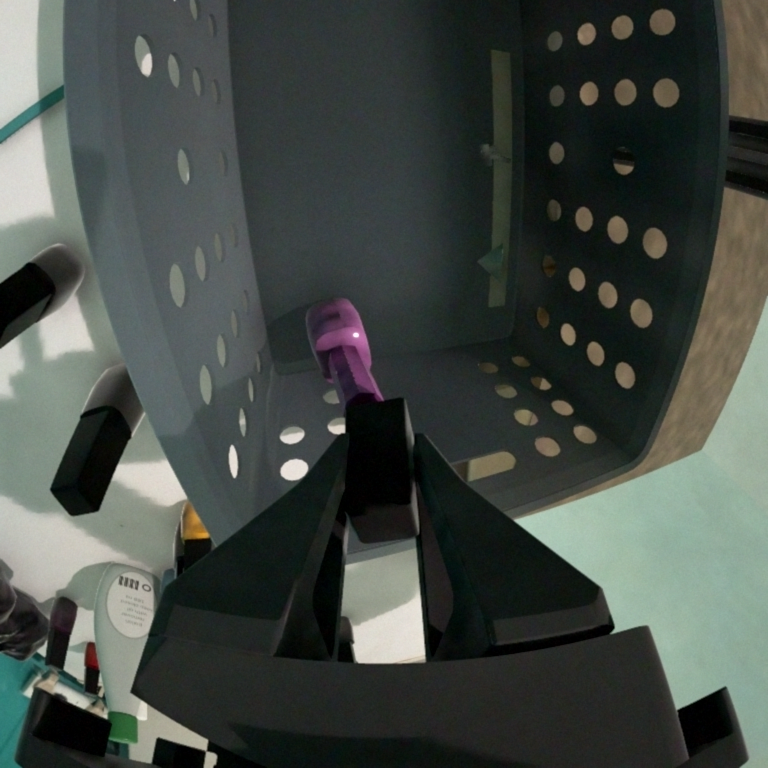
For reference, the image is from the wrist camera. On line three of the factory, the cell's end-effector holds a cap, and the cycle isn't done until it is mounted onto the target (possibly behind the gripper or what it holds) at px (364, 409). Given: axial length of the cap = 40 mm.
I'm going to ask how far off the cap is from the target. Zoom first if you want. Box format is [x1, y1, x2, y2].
[330, 340, 530, 540]
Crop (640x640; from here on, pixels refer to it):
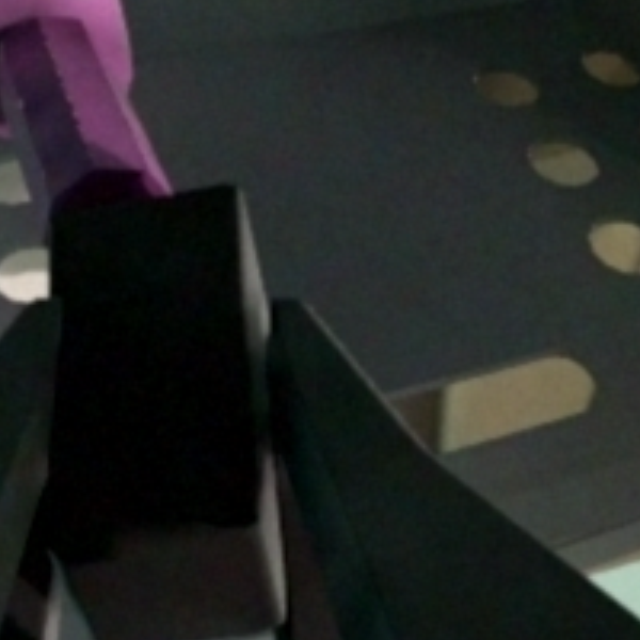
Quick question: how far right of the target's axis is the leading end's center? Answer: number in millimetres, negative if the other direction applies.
3.0
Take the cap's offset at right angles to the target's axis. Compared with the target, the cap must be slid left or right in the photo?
Left
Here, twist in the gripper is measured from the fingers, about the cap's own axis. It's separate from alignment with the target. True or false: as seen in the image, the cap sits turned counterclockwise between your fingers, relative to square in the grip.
True
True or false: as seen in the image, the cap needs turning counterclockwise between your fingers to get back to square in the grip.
False
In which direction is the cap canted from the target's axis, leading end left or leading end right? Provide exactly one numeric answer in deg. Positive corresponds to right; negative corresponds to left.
13.5
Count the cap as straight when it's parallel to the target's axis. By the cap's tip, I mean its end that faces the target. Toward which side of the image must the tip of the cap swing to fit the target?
Left
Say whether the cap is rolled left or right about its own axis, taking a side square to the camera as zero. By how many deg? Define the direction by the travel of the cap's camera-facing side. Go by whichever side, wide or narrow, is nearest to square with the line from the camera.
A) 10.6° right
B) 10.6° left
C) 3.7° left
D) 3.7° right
B
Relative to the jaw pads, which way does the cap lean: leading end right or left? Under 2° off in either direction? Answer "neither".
neither
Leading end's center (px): (161, 273)
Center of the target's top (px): (110, 223)
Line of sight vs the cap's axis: 40.2°
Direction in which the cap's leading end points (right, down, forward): [-0.02, -0.56, 0.83]
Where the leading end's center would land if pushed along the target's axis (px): (138, 217)
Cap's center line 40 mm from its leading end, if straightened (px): (288, 572)
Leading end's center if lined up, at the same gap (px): (132, 280)
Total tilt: 13.7°
